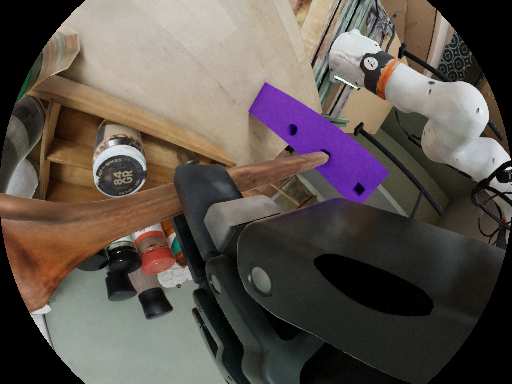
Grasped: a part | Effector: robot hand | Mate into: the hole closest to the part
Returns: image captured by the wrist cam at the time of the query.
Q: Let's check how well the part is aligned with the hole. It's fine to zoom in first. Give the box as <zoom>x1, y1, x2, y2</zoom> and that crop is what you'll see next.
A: <zoom>280, 110, 380, 210</zoom>
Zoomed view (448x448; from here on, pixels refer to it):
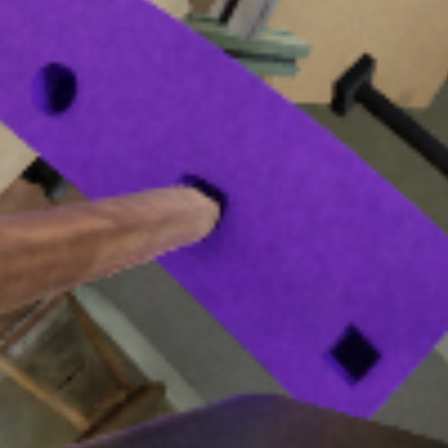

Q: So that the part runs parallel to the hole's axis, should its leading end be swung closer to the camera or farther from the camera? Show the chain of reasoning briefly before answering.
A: Leading end at (193, 212)
50 mm back along its center line: (121, 228)
If it were straight, that would be at (113, 192)
The difference has a component of 14.5 px closer to the camera
At about 4.17 px/mm, that's 14.5 / 4.17 = 3.5 mm
Its tail end leans asin(3.5 / 50) = 4° that way, so its leading end points farther from the camera
=> Closer

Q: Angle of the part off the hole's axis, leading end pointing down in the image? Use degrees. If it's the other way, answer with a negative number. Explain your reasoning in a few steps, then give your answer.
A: Leading end at (193, 212)
50 mm back along its center line: (121, 228)
If it were straight, that would be at (113, 192)
The difference has a component of 33.2 px down in the image
At about 4.63 px/mm, that's 33.2 / 4.63 = 7.2 mm
Its tail end leans asin(7.2 / 50) = 8° that way, so its leading end points up in the image
=> -8

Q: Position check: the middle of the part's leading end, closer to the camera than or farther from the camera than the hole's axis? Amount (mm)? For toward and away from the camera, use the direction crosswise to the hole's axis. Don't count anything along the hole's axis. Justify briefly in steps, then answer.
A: Leading end at (193, 212), hole at (194, 206)
Gap along the axis ≈ 2.0 mm
Pushed straight in, it lands at (196, 213)
Its miss has a component of 3.2 px closer to the camera
Scale that way ≈ 3.41 px/mm
Offset = 3.2 / 3.41 = 0.9 mm
=> 0.9 mm closer

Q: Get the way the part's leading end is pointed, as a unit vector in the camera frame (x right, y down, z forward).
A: [0.64, -0.24, 0.73]
